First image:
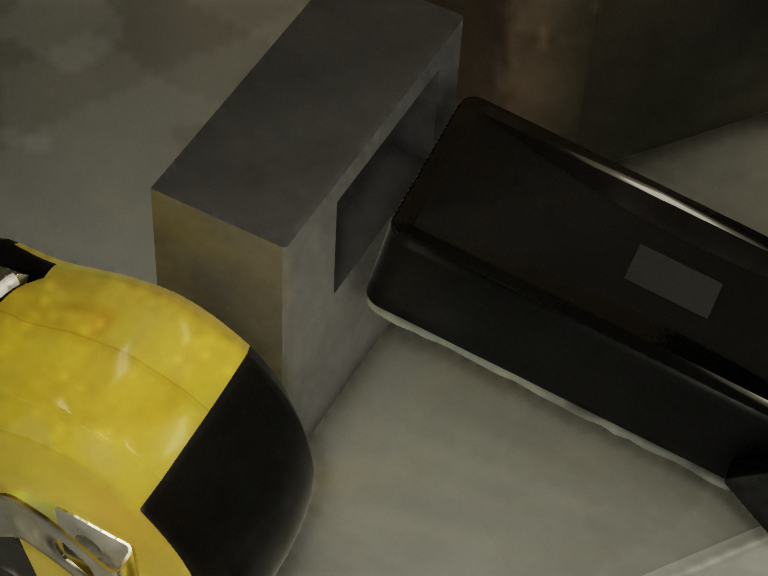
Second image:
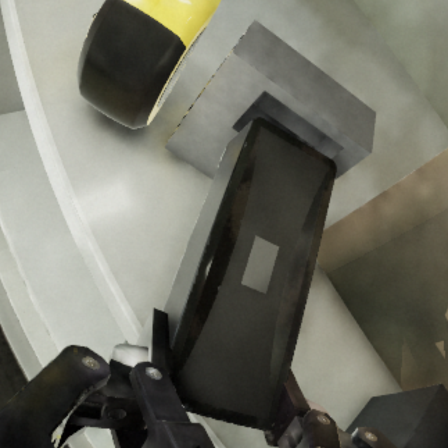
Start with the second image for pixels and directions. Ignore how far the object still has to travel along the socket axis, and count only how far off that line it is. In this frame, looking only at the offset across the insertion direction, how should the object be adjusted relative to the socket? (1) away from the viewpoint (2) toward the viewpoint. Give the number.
2
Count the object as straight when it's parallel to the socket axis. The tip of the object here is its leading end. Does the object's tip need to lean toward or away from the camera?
It needs to lean away from the camera.
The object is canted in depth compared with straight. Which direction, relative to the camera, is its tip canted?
Toward the camera
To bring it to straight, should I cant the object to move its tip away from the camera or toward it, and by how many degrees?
Tip away from the camera, 12°
